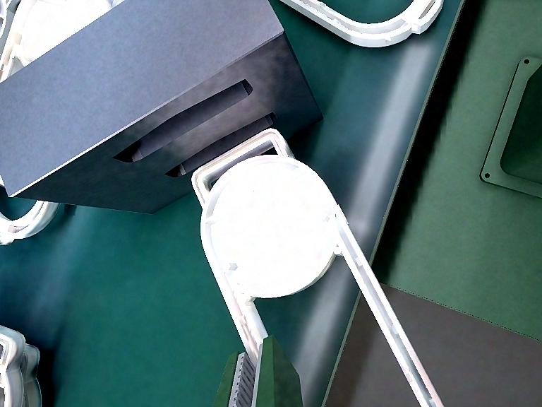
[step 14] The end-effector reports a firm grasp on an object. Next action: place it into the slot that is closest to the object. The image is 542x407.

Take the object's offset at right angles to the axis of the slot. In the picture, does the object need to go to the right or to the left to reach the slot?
It needs to go to the left.
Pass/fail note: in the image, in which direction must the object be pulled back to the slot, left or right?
Left
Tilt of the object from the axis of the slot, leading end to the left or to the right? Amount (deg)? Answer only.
1 degree right
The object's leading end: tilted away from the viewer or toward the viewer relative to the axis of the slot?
Away
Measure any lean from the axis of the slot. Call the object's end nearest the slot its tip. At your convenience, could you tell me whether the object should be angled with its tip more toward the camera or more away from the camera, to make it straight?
Toward
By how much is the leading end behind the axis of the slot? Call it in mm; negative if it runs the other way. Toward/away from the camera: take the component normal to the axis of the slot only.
0
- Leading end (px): (234, 152)
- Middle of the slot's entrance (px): (220, 146)
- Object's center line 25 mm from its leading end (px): (256, 197)
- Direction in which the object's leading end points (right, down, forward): [-0.42, -0.87, 0.27]
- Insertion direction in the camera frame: [-0.43, -0.88, 0.18]
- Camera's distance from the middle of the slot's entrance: 22.0 cm
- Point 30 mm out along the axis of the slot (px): (247, 201)
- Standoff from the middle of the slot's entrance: 6 mm
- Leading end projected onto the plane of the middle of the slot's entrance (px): (229, 141)
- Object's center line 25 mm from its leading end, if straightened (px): (256, 198)
